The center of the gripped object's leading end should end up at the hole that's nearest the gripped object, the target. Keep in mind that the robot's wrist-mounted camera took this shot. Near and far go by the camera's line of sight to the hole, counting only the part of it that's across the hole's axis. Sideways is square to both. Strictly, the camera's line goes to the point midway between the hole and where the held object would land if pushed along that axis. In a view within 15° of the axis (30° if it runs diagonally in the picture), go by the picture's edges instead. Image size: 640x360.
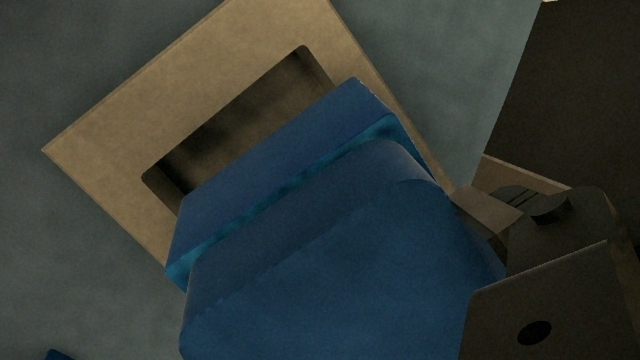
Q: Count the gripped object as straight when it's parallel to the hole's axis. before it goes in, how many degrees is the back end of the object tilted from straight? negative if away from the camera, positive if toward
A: -5.2°
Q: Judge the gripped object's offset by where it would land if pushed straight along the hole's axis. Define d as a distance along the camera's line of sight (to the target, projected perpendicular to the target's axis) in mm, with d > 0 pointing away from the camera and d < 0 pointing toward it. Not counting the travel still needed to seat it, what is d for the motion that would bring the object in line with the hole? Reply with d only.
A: -12
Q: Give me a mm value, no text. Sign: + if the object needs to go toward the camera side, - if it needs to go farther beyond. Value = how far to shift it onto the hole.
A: 12
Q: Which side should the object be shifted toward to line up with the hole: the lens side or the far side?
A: the lens side
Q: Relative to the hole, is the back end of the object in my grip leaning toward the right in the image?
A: No
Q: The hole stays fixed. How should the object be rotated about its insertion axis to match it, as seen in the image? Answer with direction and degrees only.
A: counterclockwise 1.6 degrees
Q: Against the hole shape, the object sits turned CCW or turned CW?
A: CW
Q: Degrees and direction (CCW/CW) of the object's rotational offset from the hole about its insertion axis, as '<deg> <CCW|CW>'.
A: 1.6 CW
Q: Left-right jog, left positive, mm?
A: 6 mm
